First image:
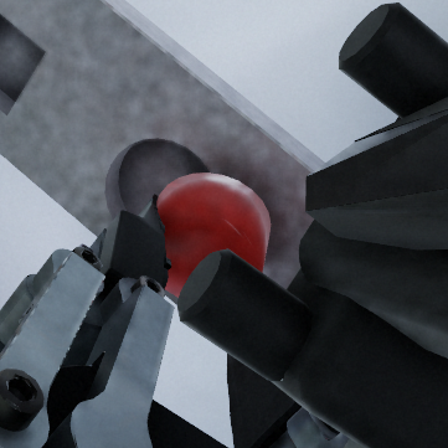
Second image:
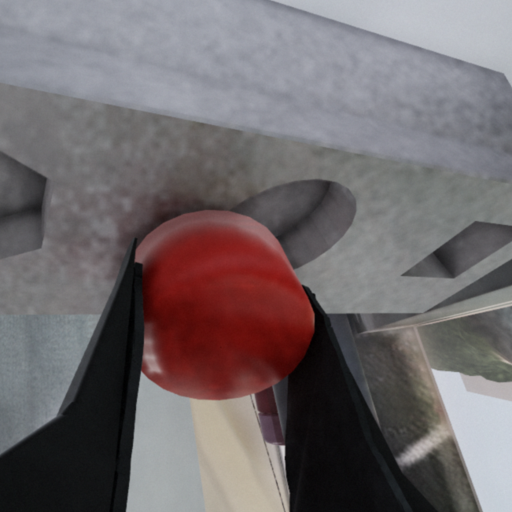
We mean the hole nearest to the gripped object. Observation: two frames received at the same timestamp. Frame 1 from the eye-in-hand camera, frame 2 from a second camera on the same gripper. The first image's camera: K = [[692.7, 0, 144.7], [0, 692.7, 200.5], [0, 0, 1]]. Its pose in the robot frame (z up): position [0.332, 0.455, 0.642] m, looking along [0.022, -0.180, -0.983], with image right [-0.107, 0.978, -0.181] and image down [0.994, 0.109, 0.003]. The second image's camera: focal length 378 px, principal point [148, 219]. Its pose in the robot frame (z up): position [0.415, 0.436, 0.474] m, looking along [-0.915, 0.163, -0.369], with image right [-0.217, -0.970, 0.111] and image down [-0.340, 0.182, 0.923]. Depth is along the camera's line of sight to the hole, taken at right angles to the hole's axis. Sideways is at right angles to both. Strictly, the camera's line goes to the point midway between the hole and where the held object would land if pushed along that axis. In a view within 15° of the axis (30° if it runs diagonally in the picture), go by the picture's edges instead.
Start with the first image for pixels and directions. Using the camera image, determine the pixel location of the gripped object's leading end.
[211, 220]

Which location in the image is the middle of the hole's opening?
[159, 196]

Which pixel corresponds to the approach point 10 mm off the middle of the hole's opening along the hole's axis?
[147, 207]

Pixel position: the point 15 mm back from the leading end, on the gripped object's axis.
[201, 258]

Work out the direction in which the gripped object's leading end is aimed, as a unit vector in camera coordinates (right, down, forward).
[0.26, -0.60, 0.76]

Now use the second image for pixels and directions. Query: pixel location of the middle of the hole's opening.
[277, 237]

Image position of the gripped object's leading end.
[206, 277]

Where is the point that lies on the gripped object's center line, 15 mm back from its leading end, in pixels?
[218, 335]

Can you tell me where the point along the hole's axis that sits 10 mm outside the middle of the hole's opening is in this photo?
[297, 277]

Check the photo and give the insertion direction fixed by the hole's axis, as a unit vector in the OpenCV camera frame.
[-0.18, -0.74, 0.64]

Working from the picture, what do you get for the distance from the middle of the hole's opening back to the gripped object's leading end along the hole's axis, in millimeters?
5.8 mm

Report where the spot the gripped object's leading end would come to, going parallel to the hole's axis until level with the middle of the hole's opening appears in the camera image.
[198, 254]

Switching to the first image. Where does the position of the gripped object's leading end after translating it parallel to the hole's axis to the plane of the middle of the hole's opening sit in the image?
[217, 214]

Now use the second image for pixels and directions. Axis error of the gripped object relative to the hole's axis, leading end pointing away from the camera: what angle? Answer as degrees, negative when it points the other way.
21

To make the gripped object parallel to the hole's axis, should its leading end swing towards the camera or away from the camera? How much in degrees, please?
Towards, 21°

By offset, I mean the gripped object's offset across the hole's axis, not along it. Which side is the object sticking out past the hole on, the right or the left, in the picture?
left

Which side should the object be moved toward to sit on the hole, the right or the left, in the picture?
right

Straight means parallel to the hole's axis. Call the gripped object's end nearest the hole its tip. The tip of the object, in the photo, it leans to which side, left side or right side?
right

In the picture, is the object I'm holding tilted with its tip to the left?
No
